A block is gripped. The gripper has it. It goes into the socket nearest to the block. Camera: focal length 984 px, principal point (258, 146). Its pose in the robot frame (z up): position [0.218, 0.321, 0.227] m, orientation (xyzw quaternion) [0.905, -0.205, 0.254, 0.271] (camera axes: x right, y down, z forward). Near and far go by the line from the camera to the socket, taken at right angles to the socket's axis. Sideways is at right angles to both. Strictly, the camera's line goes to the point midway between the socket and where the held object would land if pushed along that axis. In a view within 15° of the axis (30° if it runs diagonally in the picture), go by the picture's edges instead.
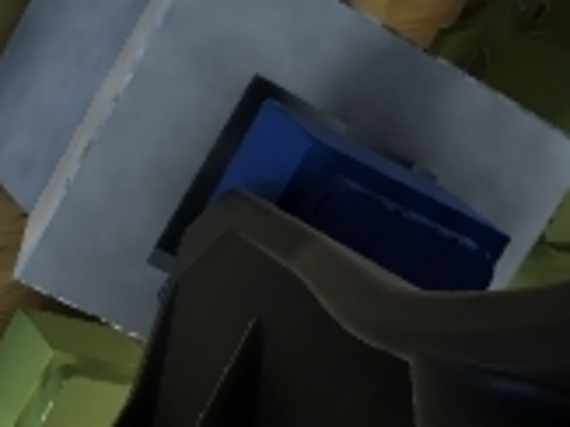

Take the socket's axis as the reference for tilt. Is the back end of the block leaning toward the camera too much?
No
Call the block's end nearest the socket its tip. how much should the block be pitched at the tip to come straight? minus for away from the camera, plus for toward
-8°
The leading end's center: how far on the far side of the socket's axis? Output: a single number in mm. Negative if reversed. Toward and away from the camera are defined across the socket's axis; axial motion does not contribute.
+1
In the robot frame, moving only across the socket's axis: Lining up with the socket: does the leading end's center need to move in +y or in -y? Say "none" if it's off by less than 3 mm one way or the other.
none
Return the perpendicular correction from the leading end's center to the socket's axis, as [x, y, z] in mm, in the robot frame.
[0.2, 0.6, -0.2]
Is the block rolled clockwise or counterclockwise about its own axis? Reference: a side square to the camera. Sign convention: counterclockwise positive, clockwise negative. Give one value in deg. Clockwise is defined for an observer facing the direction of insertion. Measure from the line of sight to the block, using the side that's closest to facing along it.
+23
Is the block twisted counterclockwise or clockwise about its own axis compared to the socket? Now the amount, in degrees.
counterclockwise, 1°
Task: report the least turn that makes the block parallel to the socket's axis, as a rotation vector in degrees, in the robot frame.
[-7, -5, -1]
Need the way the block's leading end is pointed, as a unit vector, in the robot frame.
[0.25, -0.25, -0.93]
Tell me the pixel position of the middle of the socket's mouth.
(293, 219)
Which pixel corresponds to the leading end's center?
(305, 241)
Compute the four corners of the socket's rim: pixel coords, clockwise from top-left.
(255, 72), (438, 176), (328, 354), (145, 262)
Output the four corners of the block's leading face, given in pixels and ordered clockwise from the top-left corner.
(266, 96), (446, 188), (339, 370), (155, 296)
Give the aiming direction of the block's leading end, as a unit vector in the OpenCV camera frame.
[-0.27, -0.30, 0.92]
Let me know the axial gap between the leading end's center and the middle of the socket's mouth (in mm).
9 mm
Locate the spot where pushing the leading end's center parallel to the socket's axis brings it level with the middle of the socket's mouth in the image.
(294, 222)
